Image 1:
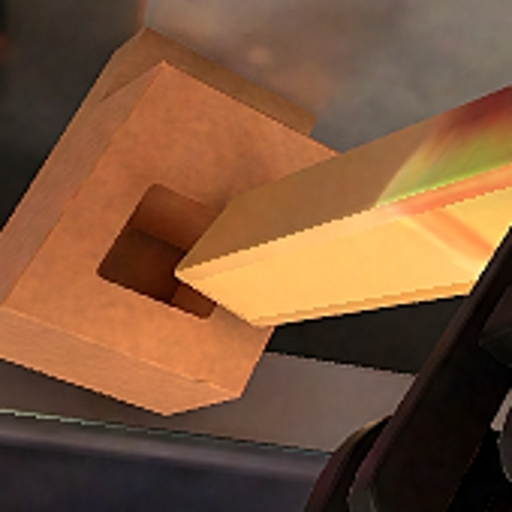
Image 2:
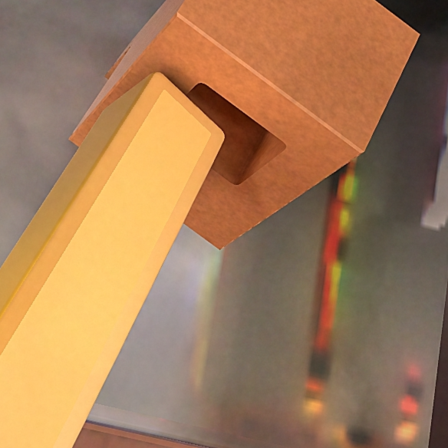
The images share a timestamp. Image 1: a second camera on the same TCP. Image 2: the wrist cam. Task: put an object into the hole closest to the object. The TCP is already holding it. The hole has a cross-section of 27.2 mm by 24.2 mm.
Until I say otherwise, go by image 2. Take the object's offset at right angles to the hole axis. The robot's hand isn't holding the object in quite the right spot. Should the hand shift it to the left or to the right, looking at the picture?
It should shift it to the right.

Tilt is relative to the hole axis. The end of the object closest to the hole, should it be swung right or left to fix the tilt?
It should be swung right.

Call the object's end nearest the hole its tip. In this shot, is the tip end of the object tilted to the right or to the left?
It's tilted to the left.

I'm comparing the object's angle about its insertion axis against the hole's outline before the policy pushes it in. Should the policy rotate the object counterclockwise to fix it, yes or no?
Yes.

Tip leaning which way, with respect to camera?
Away from the camera.
